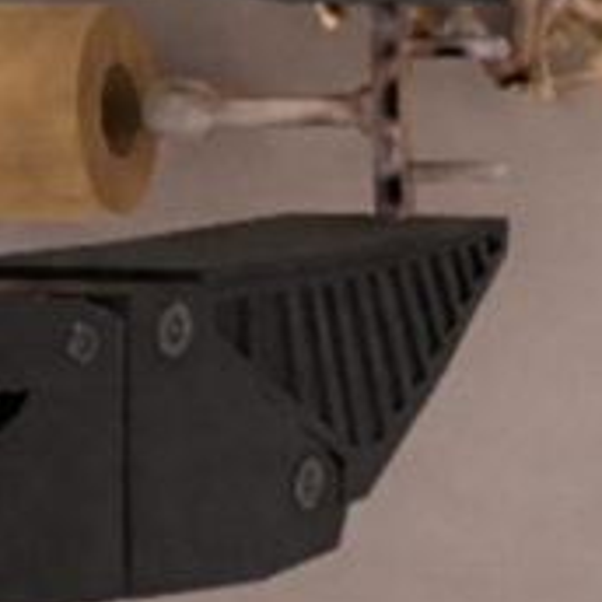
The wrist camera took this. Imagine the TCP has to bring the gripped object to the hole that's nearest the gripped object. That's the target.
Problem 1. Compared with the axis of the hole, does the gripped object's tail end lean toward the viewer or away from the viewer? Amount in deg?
toward, 1.0°
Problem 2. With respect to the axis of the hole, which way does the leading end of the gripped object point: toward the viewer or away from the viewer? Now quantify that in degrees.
away, 1.0°
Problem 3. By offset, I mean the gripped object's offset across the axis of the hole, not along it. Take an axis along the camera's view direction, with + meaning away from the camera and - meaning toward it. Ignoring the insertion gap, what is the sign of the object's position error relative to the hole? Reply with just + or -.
-
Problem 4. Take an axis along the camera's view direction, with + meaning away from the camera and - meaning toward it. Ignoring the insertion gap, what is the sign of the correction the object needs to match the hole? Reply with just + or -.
+
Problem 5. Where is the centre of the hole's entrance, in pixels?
[120, 110]
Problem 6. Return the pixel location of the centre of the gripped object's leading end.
[150, 111]
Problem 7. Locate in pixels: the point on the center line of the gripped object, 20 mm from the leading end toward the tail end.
[331, 110]
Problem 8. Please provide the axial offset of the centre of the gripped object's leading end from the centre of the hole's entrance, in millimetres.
3.9 mm
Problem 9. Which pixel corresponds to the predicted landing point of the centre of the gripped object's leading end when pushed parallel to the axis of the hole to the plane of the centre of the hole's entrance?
[113, 112]
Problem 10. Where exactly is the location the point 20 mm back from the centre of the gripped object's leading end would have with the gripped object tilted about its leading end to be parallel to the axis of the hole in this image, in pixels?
[332, 109]
